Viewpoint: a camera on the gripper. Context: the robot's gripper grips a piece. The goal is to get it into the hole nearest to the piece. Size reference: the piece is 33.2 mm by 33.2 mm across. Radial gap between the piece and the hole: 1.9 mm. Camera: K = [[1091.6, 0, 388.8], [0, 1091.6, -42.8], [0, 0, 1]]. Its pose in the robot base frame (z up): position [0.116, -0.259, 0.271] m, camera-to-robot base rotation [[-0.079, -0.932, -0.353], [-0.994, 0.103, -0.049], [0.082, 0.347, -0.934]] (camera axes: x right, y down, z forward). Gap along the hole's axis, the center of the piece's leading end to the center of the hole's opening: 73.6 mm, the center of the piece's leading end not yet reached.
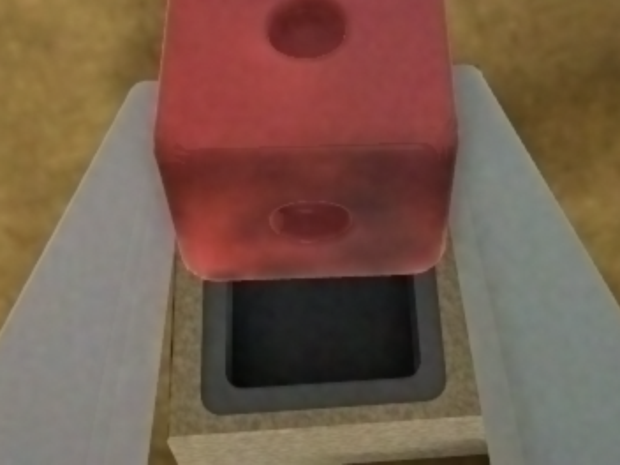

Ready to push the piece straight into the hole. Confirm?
Not yet. Swing the piece's tail end 5 deg closer to the camera, pivoting on its leading end. Move the piece 10.4 mm farther from the camera. Then guide it straight in.

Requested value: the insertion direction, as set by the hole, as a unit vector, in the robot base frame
[-0.83, 0.06, -0.55]

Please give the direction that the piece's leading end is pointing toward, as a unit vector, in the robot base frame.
[-0.88, 0.05, -0.48]

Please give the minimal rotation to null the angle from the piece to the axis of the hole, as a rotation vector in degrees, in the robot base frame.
[0, -5, -1]

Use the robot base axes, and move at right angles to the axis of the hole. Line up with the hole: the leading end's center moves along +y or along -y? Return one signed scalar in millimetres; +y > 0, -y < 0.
-0.9

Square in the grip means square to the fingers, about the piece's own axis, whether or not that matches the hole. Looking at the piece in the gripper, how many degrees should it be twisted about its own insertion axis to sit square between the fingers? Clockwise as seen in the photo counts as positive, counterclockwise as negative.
-2°

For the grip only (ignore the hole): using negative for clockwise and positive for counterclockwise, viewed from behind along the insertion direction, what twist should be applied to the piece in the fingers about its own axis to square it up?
2°
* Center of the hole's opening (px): (320, 286)
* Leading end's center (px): (314, 171)
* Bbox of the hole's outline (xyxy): [225, 194, 422, 389]
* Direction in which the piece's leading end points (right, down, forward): [-0.02, 0.66, 0.75]
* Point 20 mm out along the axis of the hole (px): (319, 247)
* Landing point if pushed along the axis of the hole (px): (319, 339)
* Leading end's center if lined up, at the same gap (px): (316, 104)
